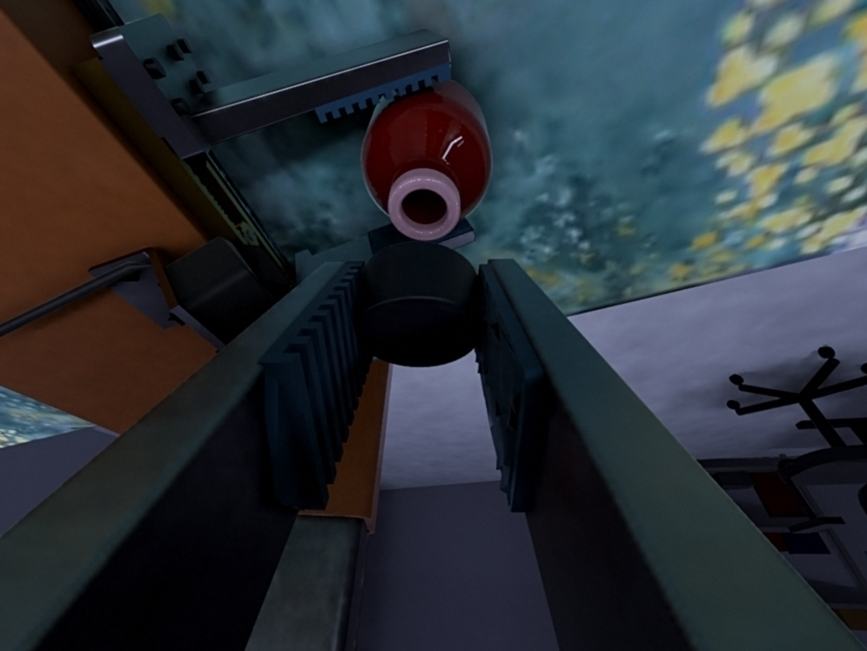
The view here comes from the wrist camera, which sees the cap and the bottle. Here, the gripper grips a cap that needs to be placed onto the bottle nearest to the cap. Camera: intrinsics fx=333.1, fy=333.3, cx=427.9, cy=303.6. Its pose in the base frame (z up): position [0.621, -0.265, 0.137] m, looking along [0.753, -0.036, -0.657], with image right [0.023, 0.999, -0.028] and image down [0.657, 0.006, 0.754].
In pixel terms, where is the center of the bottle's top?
[423, 212]
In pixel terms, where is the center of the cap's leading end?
[419, 285]
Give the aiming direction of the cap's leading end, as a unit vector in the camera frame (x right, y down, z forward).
[0.01, -0.78, 0.63]
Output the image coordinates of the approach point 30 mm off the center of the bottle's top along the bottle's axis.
[418, 284]
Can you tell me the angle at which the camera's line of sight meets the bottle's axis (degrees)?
34 deg
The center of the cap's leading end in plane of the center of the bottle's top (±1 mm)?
No
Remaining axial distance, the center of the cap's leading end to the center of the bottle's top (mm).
34 mm
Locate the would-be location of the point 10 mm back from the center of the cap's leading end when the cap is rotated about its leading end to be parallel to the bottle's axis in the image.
[417, 321]
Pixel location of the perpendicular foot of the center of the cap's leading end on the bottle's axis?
[418, 298]
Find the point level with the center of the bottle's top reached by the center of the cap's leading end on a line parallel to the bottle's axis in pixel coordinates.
[424, 200]
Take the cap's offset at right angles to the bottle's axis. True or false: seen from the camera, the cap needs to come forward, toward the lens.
False
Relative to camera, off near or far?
Near
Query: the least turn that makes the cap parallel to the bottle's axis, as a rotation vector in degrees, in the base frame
[1, -2, 0]
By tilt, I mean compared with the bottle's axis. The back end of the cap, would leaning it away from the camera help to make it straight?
No
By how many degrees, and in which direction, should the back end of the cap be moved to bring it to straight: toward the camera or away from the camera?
2°, toward the camera
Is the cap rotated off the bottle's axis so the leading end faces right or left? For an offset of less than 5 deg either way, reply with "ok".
ok
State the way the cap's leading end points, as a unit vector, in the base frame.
[-0.04, -0.01, -1.00]
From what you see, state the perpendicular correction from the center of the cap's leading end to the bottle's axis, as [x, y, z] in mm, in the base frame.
[4.1, -0.5, 0.0]
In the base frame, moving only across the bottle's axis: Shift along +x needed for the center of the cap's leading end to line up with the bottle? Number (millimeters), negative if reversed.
4
